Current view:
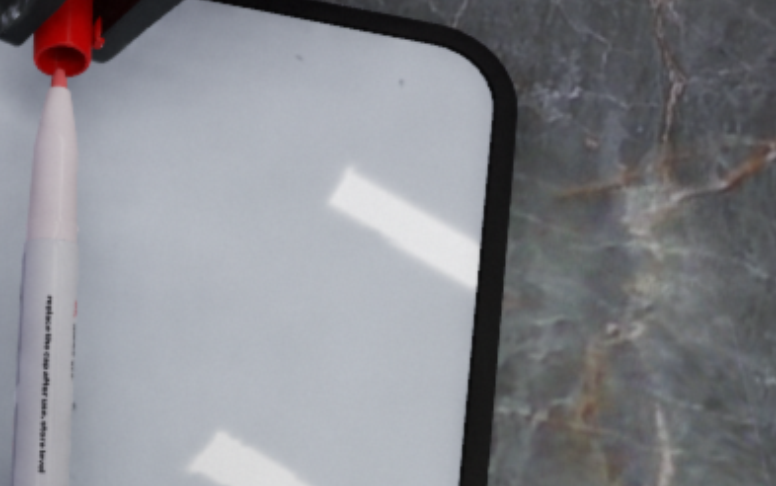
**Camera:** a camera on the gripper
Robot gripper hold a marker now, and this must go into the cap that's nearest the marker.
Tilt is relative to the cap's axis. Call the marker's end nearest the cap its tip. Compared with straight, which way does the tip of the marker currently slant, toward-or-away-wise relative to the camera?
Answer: Toward the camera
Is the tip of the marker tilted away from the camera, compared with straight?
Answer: No
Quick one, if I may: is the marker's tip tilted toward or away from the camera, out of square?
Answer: Toward
